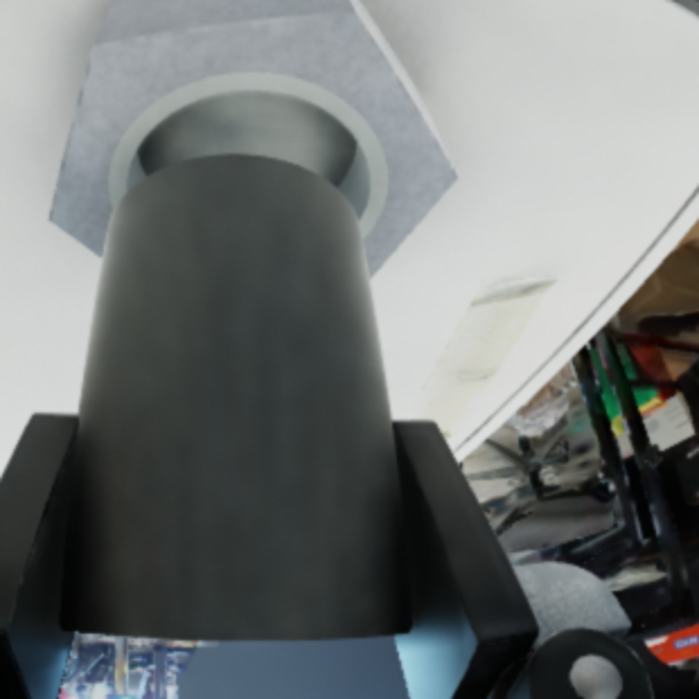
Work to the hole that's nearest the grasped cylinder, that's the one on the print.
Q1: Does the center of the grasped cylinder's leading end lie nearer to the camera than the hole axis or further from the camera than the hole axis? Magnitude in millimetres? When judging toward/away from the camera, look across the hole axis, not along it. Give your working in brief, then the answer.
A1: Leading end at (234, 243), hole at (249, 195)
Gap along the axis ≈ 11.3 mm
Pushed straight in, it lands at (233, 199)
Its miss has a component of 3.4 px further from the camera
Scale that way ≈ 4.14 px/mm
Offset = 3.4 / 4.14 = 0.8 mm
So: further, 0.8 mm
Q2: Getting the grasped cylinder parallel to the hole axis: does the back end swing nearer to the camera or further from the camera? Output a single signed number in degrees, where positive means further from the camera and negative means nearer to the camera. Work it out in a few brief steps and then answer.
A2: If it were straight, the grasped cylinder would be seen about 45° from end-on
It's seen about 51° from end-on
Its back end leans 51 - 45 = 6° further from the camera, so its leading end points nearer to the camera
So: -6
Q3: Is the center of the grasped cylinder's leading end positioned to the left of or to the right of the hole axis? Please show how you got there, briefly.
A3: Leading end at (234, 243), hole at (249, 195)
Gap along the axis ≈ 11.3 mm
Pushed straight in, it lands at (233, 199)
Its miss has a component of 15.7 px to the left
Scale that way ≈ 5.53 px/mm
Offset = 15.7 / 5.53 = 2.8 mm
So: left
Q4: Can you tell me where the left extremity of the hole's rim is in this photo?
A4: (127, 200)
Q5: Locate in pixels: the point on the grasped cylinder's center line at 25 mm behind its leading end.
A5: (234, 377)
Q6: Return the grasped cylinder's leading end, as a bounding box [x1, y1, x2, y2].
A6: [108, 149, 359, 311]
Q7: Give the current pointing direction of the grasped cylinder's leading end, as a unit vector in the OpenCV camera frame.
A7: [-0.01, -0.87, 0.50]
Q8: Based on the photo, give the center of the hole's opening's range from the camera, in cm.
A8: 10.6 cm
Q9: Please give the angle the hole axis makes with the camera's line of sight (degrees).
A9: 41°
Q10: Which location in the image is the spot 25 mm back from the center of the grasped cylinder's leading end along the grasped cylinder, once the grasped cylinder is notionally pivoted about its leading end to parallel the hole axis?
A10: (235, 369)
